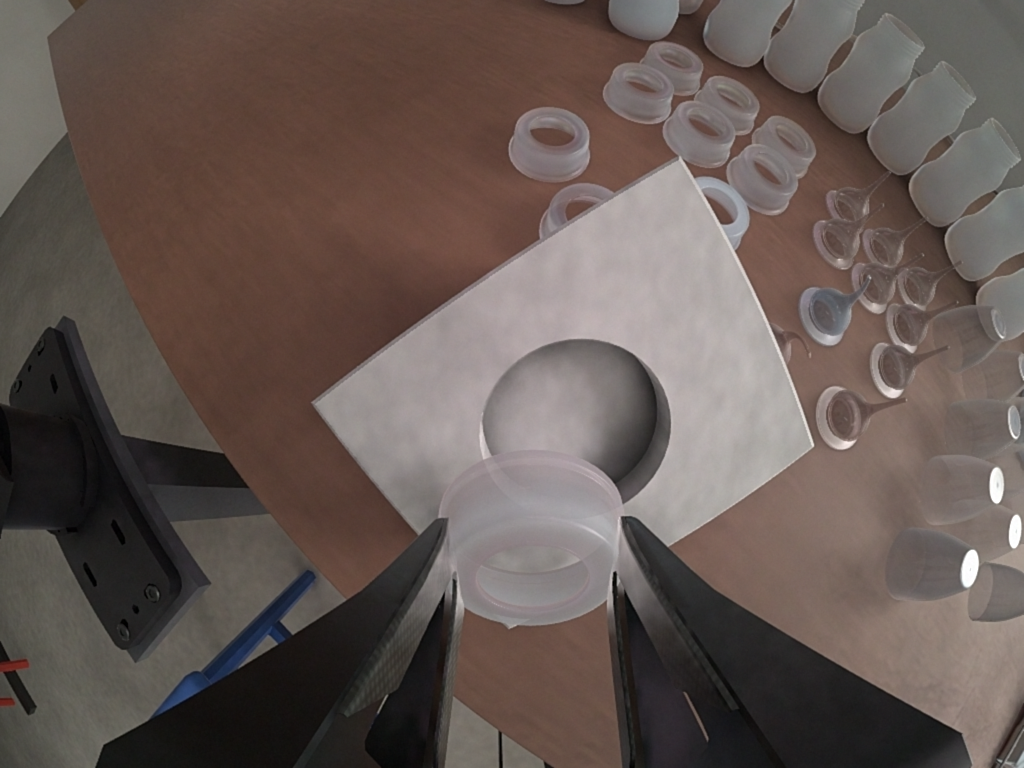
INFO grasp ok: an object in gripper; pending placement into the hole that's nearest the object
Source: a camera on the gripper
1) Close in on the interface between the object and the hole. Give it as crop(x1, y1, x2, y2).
crop(280, 180, 720, 620)
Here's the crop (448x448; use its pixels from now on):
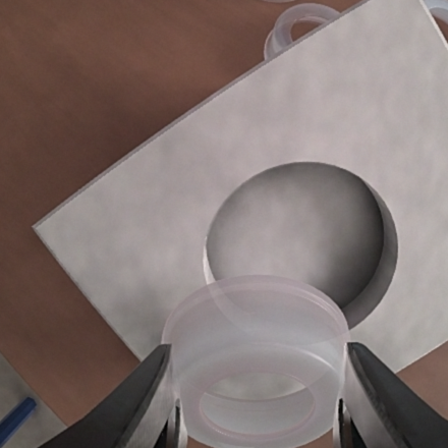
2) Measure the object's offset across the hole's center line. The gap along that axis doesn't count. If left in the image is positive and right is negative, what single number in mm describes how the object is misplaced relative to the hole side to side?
+15 mm
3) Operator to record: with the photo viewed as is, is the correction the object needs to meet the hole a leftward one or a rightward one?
Rightward
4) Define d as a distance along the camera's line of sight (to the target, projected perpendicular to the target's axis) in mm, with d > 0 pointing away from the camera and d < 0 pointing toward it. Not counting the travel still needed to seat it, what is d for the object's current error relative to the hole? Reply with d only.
17
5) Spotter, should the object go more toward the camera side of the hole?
Yes
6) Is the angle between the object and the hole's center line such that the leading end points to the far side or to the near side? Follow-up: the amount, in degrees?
12.5 degrees to the near side
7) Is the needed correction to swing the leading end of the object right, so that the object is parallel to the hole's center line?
no
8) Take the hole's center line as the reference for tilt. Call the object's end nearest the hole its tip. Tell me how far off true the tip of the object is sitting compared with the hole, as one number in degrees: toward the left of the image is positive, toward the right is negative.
-3.9°
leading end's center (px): (255, 347)
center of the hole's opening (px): (303, 260)
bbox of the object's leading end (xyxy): [162, 274, 348, 403]
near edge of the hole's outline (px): (285, 163)
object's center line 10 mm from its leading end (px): (256, 379)
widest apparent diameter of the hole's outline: 197 px
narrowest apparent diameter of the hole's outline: 180 px
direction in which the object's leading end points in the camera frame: [0.01, -0.48, 0.88]
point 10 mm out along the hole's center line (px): (310, 278)
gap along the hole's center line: 6 mm
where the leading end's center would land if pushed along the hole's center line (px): (254, 335)
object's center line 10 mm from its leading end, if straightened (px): (257, 372)
